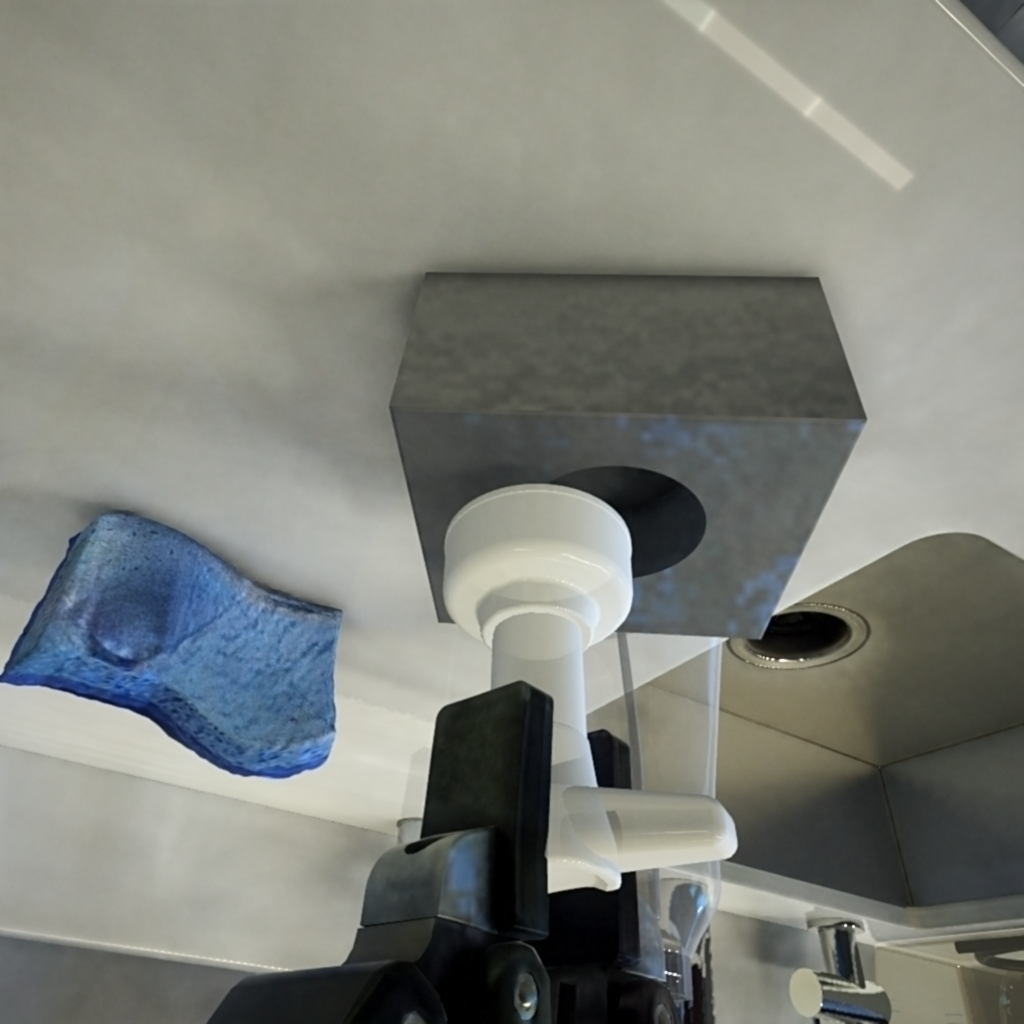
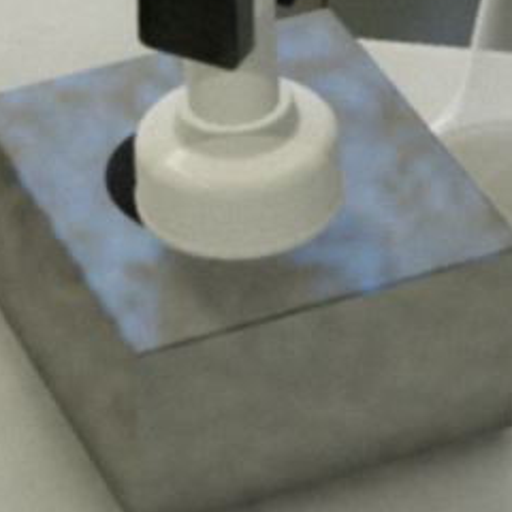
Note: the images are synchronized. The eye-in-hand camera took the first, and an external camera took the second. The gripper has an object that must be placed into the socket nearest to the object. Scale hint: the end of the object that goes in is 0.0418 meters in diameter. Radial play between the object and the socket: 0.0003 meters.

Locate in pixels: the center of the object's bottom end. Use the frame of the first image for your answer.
(537,547)
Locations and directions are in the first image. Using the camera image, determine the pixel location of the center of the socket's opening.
(611,528)
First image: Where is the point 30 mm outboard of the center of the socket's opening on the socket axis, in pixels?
(613,643)
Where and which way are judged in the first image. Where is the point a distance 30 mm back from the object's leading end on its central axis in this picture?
(536,665)
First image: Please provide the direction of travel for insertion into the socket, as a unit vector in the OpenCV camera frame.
[0.08, -0.78, 0.63]
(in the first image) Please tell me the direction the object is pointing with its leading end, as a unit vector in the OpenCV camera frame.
[0.03, -0.74, 0.67]
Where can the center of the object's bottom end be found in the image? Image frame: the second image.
(240,195)
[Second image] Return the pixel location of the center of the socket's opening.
(209,175)
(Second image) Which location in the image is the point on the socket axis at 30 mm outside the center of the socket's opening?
(209,55)
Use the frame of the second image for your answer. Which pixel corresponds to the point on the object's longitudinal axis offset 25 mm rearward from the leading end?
(232,92)
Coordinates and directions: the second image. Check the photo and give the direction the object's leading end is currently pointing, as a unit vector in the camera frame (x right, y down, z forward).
[0.07, 0.79, 0.61]
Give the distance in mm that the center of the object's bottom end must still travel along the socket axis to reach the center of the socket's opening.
6.9 mm
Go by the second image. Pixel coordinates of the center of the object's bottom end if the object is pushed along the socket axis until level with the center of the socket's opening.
(240,222)
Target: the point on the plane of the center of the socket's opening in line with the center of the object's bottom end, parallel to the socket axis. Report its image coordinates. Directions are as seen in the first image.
(539,523)
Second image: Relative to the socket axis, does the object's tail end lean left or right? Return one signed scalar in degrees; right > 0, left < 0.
-4.0
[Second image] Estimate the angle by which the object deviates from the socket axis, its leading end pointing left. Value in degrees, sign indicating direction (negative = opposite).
-4.0
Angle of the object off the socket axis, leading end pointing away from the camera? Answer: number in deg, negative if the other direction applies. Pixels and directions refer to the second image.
-1.2
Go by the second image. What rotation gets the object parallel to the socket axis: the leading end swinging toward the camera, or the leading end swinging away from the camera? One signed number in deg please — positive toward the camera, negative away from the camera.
-1.2
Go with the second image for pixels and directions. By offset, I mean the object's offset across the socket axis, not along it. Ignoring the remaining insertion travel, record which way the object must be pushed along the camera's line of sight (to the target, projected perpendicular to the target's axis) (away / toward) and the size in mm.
Away, 15.6 mm
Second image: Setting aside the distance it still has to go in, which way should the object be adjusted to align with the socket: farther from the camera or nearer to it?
Farther
